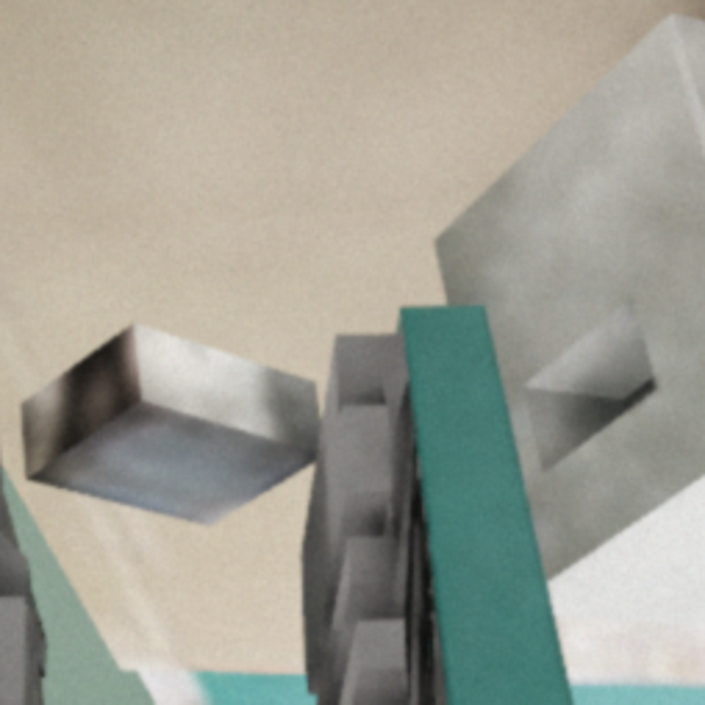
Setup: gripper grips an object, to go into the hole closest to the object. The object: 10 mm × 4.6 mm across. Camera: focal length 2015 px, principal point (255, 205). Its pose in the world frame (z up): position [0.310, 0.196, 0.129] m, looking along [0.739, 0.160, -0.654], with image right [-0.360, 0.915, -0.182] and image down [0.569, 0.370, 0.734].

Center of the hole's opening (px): (587, 387)
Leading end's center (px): (261, 455)
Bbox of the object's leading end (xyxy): [200, 381, 326, 526]
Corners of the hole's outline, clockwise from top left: (523, 386), (633, 296), (657, 388), (542, 474)
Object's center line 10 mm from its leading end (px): (123, 415)
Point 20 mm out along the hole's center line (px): (295, 346)
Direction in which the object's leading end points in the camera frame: [0.74, 0.29, 0.60]
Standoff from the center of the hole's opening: 19 mm
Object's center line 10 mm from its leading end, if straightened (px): (100, 437)
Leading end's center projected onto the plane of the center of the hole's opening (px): (531, 484)

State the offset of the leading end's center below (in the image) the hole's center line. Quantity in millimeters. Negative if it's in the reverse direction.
6

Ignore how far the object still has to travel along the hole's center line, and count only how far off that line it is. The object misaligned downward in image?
Yes

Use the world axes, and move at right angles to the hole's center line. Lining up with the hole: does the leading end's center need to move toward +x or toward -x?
-x

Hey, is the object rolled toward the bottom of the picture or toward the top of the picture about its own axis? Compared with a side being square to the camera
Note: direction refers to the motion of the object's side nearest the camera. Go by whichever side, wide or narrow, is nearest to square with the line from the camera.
Up

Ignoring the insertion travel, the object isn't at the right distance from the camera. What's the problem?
It's too far from the camera.

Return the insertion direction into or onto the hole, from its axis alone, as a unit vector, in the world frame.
[0.11, 0.93, -0.35]

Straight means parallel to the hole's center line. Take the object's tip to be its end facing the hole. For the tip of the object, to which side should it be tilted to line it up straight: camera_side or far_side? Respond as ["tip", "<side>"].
["tip", "camera_side"]

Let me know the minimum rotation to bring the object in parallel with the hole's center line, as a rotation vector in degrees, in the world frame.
[-1, 5, 13]

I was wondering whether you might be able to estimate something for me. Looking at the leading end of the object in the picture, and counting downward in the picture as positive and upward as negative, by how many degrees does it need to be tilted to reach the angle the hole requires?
-7.9°

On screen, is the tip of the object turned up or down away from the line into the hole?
down
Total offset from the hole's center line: 8 mm
